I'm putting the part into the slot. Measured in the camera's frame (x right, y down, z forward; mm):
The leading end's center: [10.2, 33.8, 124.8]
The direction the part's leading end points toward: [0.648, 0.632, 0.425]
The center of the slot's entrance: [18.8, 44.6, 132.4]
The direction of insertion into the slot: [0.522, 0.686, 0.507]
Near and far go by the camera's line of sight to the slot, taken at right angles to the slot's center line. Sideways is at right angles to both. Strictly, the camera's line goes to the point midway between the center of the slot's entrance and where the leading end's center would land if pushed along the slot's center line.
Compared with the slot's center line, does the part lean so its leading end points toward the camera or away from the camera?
Toward
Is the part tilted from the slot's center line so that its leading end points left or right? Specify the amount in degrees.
Right, 7°
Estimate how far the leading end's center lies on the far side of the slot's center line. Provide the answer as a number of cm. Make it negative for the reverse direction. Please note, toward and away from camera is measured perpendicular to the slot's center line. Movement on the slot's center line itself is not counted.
0.05
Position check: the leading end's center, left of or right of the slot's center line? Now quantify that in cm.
Left, 0.02 cm
